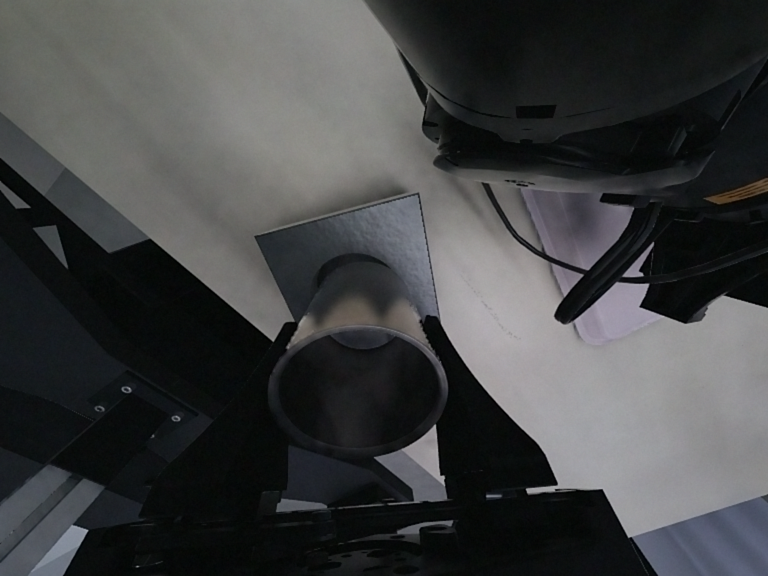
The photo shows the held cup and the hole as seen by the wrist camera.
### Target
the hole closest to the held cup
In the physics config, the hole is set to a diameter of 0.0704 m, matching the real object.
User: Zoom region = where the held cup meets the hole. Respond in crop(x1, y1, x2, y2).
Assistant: crop(230, 230, 490, 490)
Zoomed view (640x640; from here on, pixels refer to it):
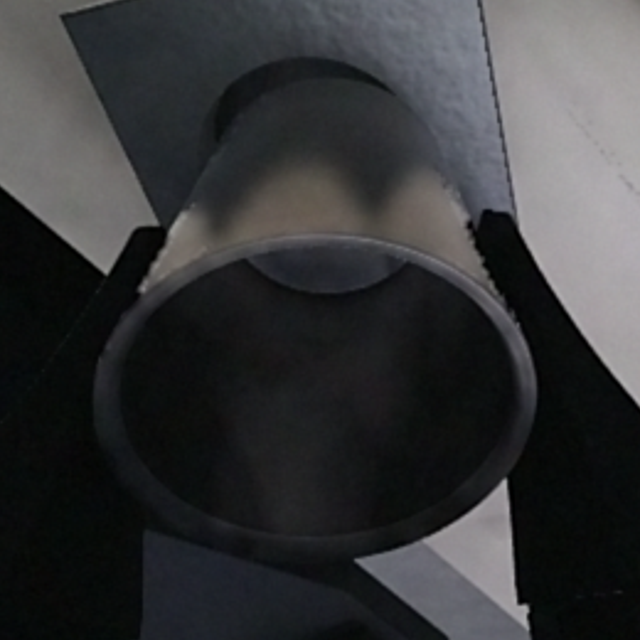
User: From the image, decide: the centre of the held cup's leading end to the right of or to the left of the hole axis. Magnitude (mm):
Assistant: 7 mm right
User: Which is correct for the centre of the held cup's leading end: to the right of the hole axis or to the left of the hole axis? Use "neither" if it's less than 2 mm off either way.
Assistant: right
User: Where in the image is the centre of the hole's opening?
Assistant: [311, 166]
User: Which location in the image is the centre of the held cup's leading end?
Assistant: [330, 192]
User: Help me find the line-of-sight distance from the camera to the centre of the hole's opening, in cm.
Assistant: 17.4 cm
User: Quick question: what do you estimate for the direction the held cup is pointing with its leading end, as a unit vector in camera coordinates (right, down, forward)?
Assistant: [-0.06, -0.38, 0.92]
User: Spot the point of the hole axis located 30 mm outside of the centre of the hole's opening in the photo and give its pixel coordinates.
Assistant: [303, 215]
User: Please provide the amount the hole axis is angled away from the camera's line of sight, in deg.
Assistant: 26
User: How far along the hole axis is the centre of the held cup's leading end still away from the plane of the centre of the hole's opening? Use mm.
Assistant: 14 mm
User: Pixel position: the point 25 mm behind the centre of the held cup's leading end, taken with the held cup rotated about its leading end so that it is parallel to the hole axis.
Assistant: [326, 239]
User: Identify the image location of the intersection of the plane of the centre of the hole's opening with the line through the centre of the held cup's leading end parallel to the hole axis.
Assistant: [331, 170]
